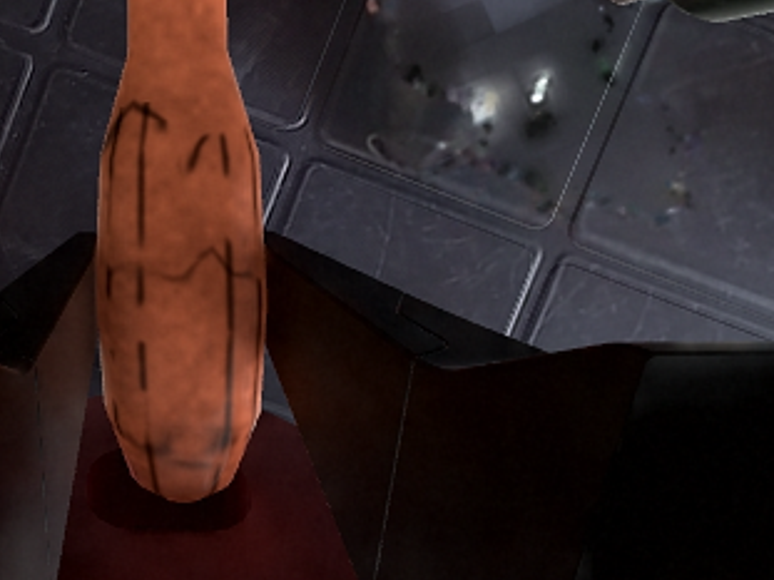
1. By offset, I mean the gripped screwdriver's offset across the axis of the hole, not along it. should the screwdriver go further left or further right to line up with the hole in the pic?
further left

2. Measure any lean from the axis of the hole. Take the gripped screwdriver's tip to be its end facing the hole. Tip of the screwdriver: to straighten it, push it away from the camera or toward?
Toward
